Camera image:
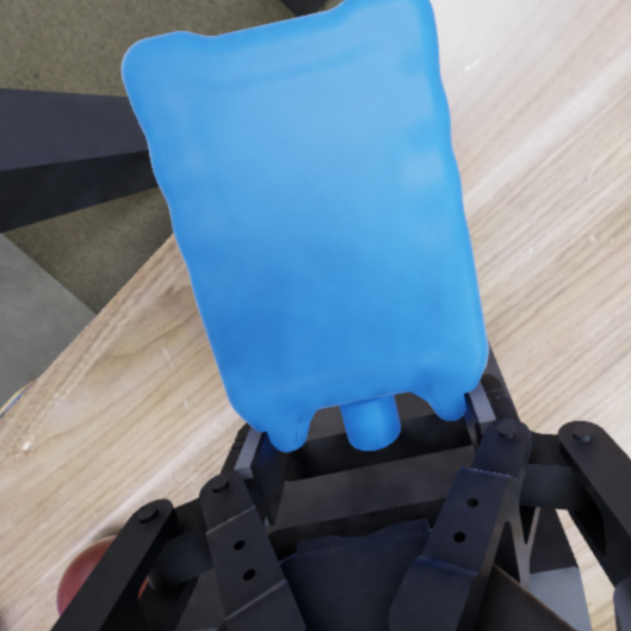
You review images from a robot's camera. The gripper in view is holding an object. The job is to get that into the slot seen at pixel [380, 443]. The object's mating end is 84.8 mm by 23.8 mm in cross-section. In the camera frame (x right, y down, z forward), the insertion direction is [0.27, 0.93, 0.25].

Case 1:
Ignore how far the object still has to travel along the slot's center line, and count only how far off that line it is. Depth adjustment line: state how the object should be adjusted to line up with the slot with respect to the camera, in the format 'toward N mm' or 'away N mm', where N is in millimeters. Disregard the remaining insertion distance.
away 27 mm
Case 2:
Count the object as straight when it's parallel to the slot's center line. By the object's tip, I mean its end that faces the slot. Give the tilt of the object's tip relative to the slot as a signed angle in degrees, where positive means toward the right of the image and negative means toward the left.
-4°
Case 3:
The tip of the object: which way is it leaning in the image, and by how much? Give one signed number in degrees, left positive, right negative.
4°
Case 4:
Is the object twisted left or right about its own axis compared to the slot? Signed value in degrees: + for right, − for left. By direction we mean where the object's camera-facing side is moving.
3
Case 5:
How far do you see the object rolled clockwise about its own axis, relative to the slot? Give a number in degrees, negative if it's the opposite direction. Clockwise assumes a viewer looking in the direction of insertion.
-3
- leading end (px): (375, 433)
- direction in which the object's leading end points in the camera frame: [0.20, 0.95, 0.25]
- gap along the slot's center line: 24 mm
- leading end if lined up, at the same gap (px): (364, 395)
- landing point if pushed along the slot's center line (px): (392, 487)
